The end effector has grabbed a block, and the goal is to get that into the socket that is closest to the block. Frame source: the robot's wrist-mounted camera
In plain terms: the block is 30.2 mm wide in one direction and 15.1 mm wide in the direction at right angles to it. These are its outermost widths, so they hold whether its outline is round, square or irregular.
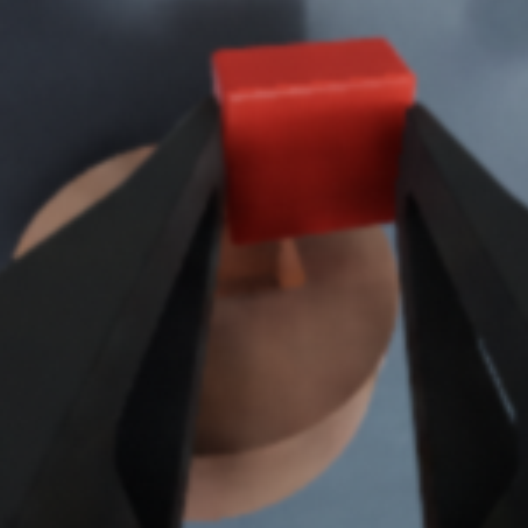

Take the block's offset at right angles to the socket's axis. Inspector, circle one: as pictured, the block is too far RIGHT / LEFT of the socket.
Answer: Right

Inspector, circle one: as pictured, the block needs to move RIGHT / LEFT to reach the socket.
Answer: Left
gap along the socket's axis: 14.1 mm
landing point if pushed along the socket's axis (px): (298, 259)

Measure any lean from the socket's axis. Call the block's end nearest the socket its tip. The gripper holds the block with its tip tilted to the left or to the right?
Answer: The tip is tilted to the right.

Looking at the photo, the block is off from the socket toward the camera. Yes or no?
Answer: No
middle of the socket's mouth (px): (213, 259)
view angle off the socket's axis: 39.2°

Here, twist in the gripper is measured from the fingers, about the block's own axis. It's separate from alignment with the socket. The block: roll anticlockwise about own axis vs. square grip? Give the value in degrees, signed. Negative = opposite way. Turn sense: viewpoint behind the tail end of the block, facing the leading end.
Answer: 13.7

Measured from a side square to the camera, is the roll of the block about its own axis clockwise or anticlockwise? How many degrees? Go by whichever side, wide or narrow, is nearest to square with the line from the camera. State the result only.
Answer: 14.7° anticlockwise
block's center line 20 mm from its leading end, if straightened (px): (322, 124)
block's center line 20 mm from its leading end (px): (310, 116)
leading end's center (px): (307, 209)

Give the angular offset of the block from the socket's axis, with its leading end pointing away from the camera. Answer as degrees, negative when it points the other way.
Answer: -6.0

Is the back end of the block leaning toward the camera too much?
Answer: No
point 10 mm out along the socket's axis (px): (214, 224)
